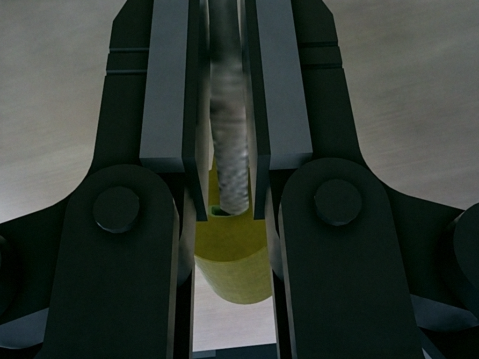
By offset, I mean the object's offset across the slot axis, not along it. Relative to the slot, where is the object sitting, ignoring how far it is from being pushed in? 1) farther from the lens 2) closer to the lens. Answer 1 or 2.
2
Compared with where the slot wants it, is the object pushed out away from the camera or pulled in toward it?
Pulled in
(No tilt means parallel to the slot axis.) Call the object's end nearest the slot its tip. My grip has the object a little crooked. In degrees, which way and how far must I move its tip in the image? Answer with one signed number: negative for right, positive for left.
-6°
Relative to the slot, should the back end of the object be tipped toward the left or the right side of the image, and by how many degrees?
Toward the left side, 6 degrees
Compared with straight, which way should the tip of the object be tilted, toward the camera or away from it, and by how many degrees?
Toward the camera, 6°
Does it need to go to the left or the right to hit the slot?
left
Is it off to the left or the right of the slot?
right
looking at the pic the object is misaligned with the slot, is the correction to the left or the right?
to the left
